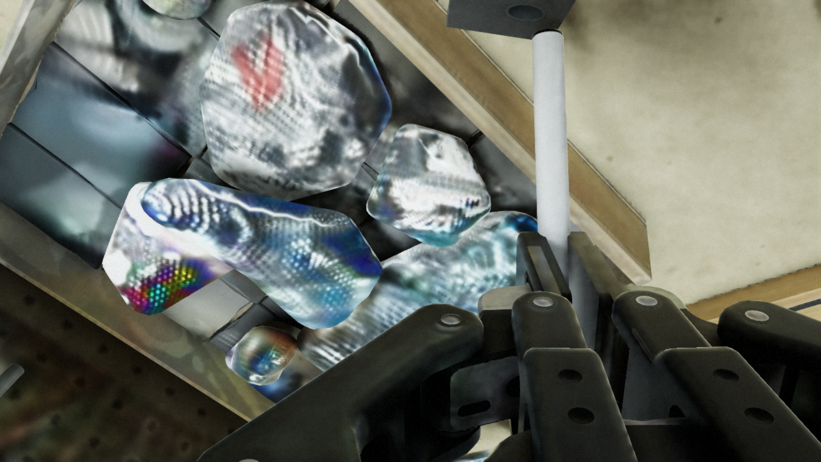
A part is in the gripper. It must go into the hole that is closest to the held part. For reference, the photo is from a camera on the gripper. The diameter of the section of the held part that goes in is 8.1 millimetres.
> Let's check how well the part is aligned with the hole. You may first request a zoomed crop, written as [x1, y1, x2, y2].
[470, 0, 680, 210]
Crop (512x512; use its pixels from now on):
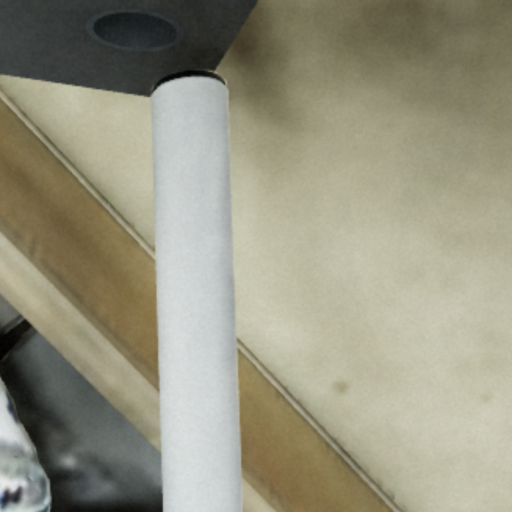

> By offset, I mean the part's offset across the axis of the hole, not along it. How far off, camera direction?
5.3 mm too close to the camera.

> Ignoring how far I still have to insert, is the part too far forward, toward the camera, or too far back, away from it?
It's too far forward.

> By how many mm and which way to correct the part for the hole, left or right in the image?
6.6 mm left

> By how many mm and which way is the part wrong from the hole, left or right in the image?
6.6 mm right

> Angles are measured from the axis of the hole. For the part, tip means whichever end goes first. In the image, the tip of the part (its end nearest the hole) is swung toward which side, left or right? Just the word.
left

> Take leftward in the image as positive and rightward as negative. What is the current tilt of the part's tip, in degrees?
9.6°
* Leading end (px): [188, 82]
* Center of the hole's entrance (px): [134, 30]
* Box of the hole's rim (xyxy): [93, 12, 177, 48]
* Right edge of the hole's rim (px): [177, 34]
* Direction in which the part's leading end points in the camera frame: [-0.01, -0.99, 0.10]
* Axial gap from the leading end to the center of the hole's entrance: 0.0074 m
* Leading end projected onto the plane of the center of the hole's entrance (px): [198, 16]
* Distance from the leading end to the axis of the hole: 0.0084 m
